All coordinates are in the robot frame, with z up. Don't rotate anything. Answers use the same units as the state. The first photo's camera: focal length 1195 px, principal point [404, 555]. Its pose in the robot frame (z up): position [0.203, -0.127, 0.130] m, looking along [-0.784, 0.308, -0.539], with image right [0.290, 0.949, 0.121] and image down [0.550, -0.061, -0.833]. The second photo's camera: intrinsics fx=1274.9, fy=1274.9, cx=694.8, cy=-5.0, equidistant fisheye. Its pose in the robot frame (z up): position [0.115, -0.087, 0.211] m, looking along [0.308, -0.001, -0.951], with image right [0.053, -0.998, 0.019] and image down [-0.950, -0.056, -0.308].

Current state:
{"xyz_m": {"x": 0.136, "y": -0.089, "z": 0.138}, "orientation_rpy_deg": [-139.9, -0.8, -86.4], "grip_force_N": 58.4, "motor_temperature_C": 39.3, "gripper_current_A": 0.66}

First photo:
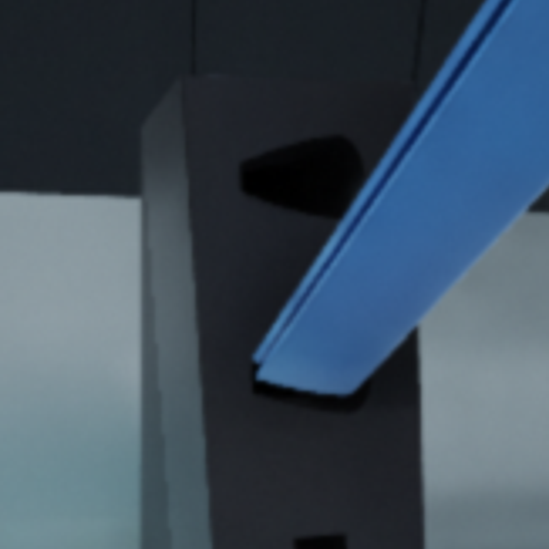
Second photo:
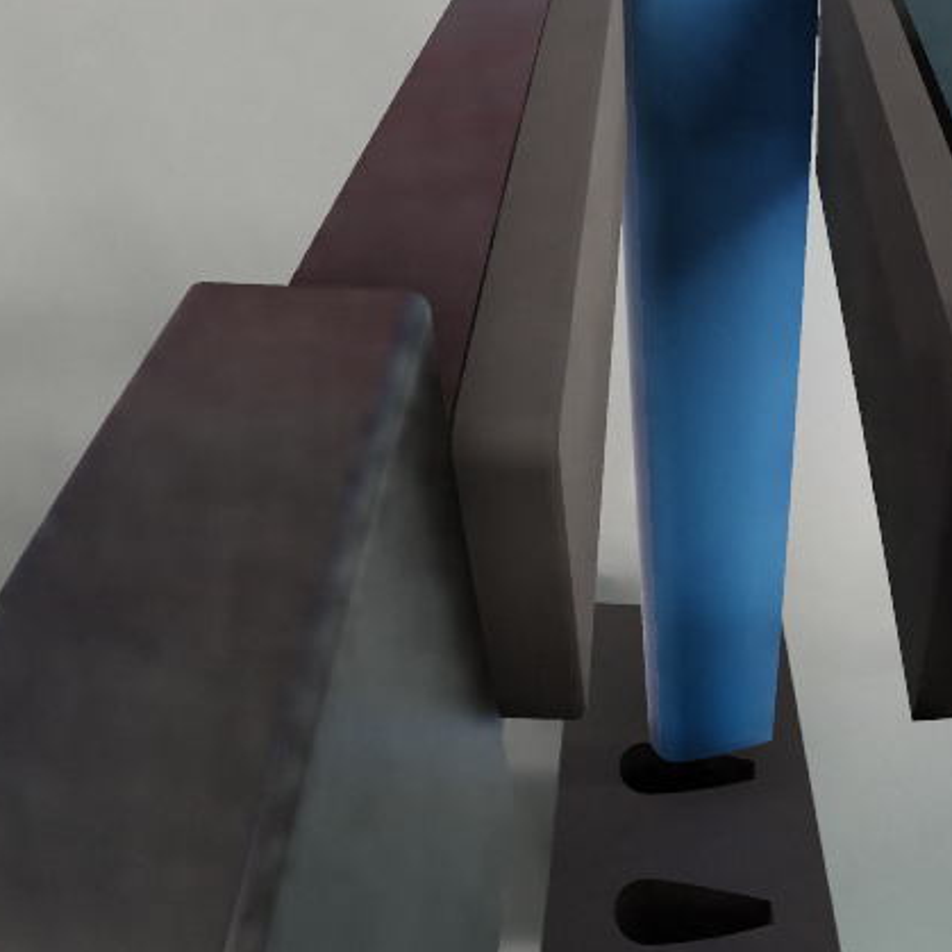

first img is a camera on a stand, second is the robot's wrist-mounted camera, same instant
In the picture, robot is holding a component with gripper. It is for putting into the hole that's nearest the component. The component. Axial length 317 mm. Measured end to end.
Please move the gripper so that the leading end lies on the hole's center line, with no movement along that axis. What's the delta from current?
{"x": 0.001, "y": 0.002, "z": -0.002}
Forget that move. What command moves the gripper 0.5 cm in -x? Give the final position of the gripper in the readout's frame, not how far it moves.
{"x": 0.131, "y": -0.089, "z": 0.138}
